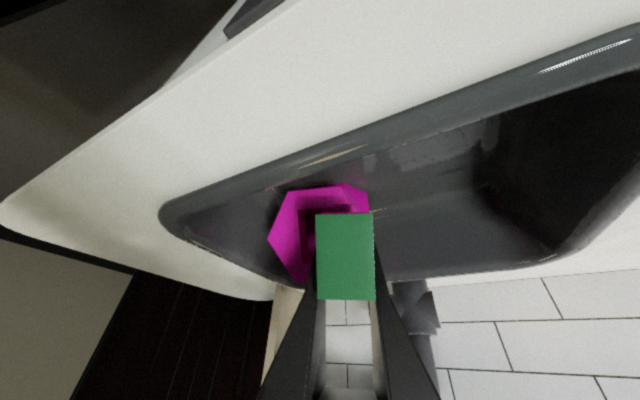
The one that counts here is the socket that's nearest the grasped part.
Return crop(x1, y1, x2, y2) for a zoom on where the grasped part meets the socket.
crop(230, 130, 420, 320)
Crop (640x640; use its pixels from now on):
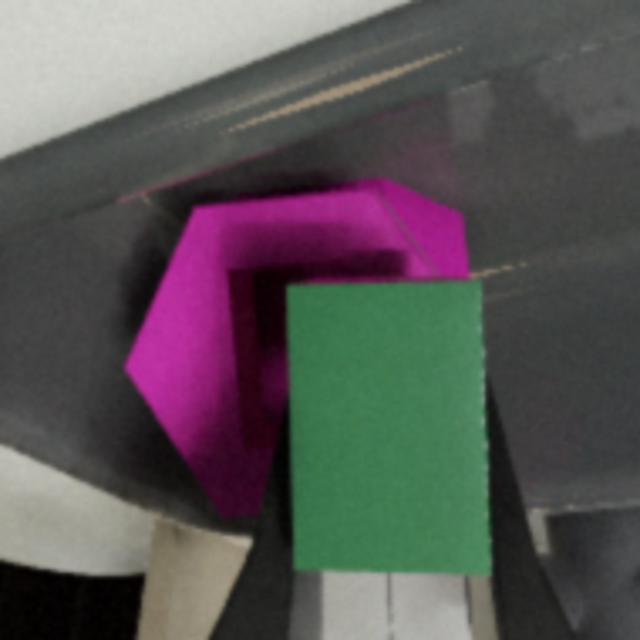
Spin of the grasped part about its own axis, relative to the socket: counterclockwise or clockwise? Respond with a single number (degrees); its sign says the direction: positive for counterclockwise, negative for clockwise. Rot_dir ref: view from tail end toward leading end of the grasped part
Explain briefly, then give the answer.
Across its leading end, its midline runs from [318, 383] to [463, 382]
Matched to the socket, that would run from [319, 388] to [463, 377]
So it's rolled about 4° clockwise
Final answer: -4
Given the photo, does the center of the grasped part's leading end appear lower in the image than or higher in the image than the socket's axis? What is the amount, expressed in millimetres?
Lower, 1.5 mm
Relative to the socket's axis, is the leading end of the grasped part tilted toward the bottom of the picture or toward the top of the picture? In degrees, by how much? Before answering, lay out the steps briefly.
Leading end at [390, 382]
30 mm back along its center line: [387, 417]
If it were straight, that would be at [376, 419]
The difference has a component of 3.1 px toward the top of the picture
At about 7.1 px/mm, that's 3.1 / 7.1 = 0.4 mm
Its tail end leans asin(0.4 / 30) = 1° that way, so its leading end points toward the bottom of the picture
Final answer: Down, 1 degree
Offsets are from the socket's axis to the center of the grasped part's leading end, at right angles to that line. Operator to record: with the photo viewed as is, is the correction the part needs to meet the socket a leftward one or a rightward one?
Leftward
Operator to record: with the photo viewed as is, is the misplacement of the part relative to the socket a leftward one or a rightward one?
Rightward
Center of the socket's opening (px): [294, 354]
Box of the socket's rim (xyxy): [226, 258, 365, 449]
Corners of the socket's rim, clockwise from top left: [226, 269], [347, 258], [365, 443], [242, 449]
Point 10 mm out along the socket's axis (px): [285, 361]
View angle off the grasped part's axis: 9 degrees
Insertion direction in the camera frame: [0.18, 0.02, 0.98]
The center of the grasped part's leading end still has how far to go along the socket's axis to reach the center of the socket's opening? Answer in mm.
Can't tell exactly when looking along the axis: about 20 to 37 mm. A look from the side would settle it.
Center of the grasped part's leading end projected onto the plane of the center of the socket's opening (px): [397, 364]
